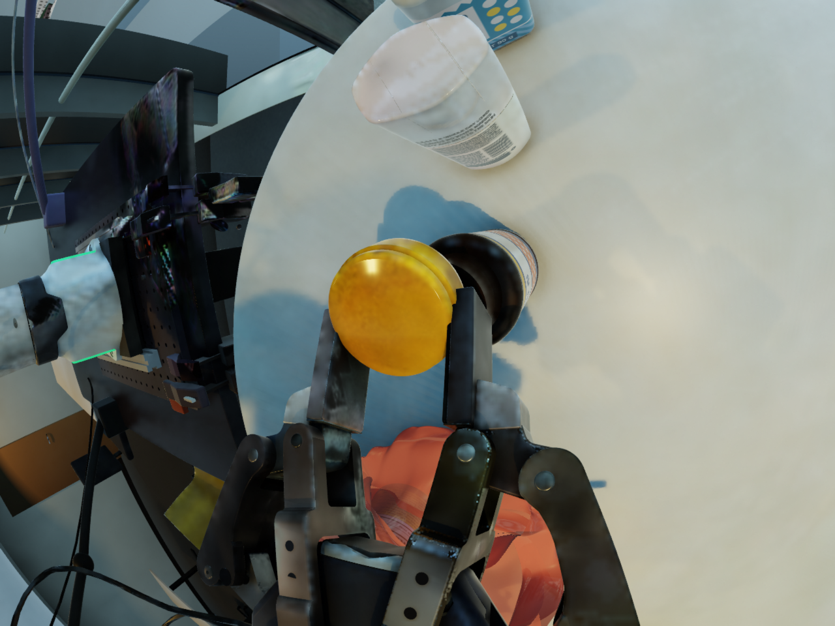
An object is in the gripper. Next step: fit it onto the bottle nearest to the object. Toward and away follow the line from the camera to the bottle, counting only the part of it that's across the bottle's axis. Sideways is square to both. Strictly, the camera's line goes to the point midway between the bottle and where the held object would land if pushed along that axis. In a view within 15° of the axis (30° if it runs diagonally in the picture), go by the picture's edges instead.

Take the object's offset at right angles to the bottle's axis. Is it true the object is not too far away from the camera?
No
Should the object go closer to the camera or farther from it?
Closer
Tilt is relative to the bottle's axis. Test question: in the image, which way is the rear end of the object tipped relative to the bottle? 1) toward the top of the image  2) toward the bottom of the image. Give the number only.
2
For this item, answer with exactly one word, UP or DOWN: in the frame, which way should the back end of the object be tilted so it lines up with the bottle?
UP
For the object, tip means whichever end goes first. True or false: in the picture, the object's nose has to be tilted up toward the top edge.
False
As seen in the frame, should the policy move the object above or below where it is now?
Below
